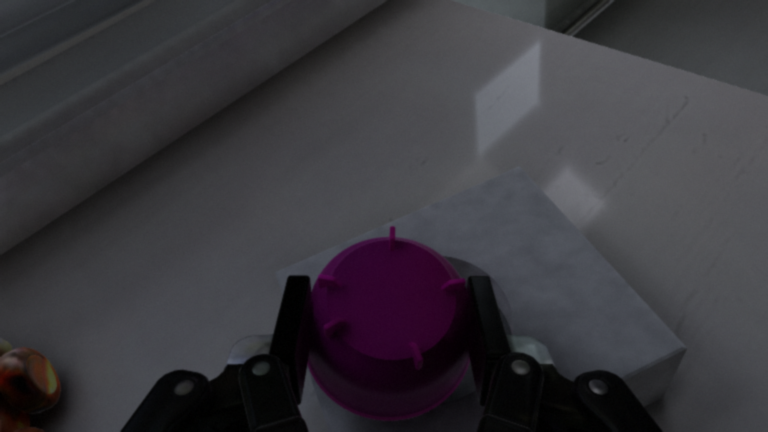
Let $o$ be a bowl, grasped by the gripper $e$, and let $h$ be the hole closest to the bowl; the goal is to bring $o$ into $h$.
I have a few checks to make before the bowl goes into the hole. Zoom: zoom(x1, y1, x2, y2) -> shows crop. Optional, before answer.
zoom(230, 42, 620, 432)
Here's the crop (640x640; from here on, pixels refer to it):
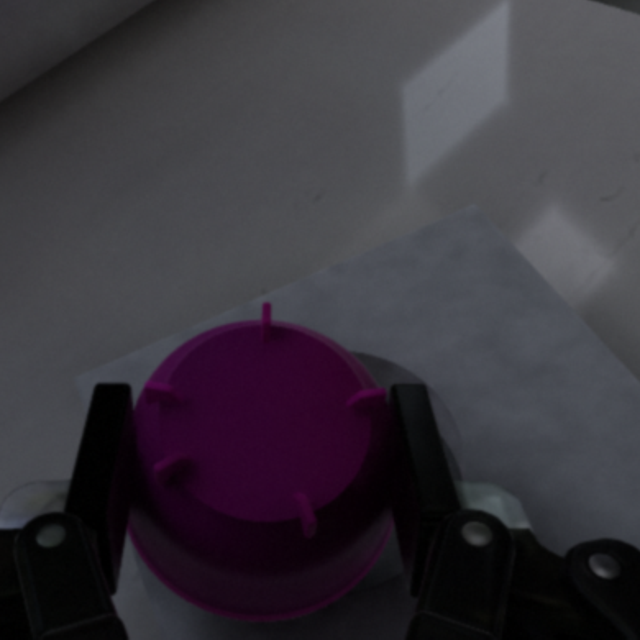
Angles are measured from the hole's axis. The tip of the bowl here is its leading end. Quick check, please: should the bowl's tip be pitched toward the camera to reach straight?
Yes
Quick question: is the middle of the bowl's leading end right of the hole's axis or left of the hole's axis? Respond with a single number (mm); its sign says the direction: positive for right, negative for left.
-15.0
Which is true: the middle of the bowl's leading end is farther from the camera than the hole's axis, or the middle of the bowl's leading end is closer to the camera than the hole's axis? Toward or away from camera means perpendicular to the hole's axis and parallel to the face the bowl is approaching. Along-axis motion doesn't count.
Closer
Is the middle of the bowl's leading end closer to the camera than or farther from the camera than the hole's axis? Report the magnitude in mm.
7.7 mm closer
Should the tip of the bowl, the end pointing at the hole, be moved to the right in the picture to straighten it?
Yes
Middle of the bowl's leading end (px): [259, 477]
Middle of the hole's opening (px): [324, 460]
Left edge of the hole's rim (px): [192, 498]
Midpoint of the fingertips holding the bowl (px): [259, 407]
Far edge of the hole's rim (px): [291, 356]
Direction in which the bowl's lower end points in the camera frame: [-0.03, 0.54, 0.84]
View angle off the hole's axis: 30.8°
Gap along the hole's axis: 13.6 mm
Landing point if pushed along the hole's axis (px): [269, 507]
